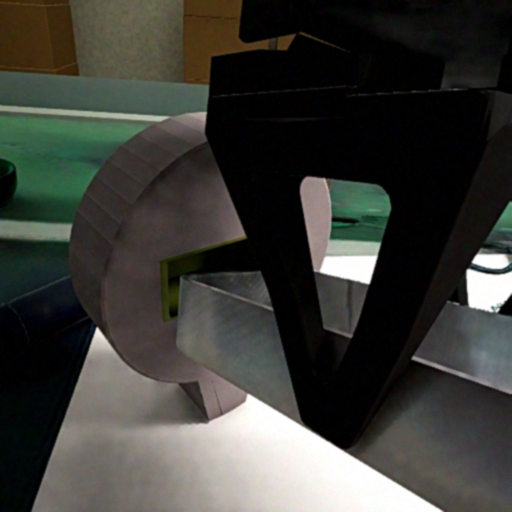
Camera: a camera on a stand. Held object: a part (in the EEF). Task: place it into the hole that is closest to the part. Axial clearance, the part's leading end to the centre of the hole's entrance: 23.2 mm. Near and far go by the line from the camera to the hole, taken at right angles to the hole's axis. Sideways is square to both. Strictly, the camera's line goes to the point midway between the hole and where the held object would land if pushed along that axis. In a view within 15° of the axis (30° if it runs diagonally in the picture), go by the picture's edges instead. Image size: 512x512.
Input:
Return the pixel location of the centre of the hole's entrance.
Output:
(235, 268)
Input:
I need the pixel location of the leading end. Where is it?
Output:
(242, 302)
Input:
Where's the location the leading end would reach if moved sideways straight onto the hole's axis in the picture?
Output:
(267, 292)
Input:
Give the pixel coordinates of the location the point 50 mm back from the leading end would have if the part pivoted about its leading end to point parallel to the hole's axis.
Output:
(332, 376)
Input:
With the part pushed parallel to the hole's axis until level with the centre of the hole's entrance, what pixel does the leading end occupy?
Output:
(210, 276)
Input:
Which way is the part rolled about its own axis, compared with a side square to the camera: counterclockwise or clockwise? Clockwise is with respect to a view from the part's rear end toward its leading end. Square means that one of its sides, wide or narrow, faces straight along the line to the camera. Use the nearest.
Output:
Counterclockwise
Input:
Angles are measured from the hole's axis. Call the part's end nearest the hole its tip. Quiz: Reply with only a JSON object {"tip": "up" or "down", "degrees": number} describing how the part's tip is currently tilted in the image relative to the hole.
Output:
{"tip": "down", "degrees": 13}
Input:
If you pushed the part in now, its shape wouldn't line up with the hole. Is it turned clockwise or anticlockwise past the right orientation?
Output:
It's turned clockwise past it.
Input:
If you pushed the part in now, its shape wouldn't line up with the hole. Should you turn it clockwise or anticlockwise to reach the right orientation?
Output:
Turn it anticlockwise.
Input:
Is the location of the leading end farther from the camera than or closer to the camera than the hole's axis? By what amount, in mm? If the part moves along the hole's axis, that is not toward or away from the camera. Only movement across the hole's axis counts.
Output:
Closer, 8.9 mm
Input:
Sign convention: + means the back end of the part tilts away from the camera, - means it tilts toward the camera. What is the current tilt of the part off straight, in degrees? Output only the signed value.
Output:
-9
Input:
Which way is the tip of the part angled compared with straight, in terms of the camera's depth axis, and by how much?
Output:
Away from the camera, 9°
